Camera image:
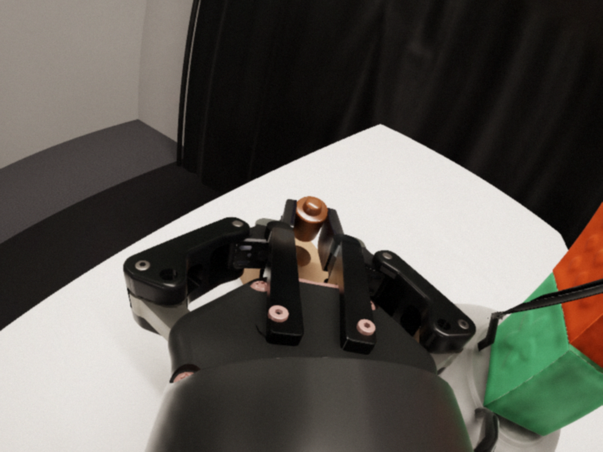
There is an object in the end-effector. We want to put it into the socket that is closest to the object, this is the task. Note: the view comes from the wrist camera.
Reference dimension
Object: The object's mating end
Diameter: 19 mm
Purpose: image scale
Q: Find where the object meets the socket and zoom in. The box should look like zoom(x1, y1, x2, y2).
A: zoom(250, 170, 370, 290)
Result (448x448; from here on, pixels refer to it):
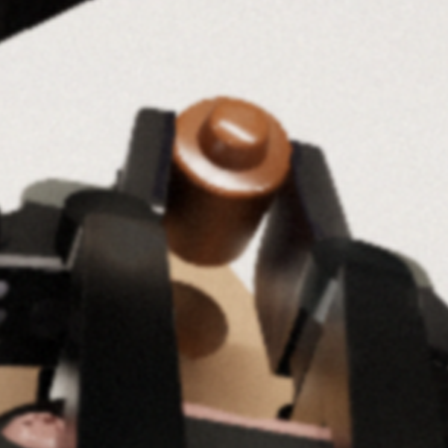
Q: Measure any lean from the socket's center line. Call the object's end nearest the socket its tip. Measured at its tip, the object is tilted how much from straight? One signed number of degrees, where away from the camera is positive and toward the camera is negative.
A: +17°
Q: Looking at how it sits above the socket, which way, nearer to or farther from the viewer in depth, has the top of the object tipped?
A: Toward the viewer
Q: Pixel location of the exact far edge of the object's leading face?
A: x=217, y=189
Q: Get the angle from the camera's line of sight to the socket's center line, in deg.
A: 46°
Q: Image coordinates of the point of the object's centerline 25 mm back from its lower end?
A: x=233, y=140
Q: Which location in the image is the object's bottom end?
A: x=204, y=226
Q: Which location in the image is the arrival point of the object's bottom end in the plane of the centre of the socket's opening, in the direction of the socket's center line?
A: x=173, y=317
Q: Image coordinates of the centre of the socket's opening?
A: x=174, y=318
